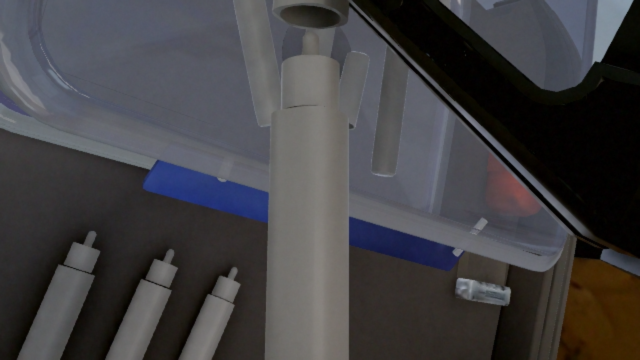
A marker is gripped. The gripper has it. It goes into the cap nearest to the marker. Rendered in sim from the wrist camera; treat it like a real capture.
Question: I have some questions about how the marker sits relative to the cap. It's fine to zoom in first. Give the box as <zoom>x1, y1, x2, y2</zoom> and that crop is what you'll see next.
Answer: <zoom>220, 0, 550, 330</zoom>
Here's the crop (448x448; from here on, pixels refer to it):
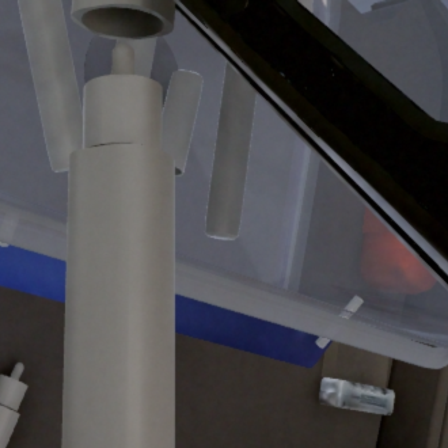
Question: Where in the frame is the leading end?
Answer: (123, 44)
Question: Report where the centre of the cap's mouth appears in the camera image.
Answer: (122, 23)
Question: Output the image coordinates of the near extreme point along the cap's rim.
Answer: (123, 7)
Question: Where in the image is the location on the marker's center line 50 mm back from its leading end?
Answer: (118, 431)
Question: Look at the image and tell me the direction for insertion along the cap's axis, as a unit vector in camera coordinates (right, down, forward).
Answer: [0.08, -1.00, 0.06]
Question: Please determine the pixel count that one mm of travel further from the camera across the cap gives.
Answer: 2.7
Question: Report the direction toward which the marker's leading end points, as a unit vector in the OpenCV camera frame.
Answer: [0.01, -0.99, 0.16]
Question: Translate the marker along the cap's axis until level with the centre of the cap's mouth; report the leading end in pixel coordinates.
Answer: (125, 22)
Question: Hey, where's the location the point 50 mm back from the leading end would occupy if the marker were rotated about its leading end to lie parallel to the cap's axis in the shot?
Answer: (93, 425)
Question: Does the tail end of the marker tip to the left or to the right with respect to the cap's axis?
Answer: right
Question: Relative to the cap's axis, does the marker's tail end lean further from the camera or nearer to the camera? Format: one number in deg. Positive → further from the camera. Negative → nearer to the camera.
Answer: -6
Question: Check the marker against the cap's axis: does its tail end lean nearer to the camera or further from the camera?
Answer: nearer
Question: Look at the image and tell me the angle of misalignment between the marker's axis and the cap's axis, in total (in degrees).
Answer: 7°
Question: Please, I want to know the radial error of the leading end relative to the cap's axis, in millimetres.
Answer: 0 mm
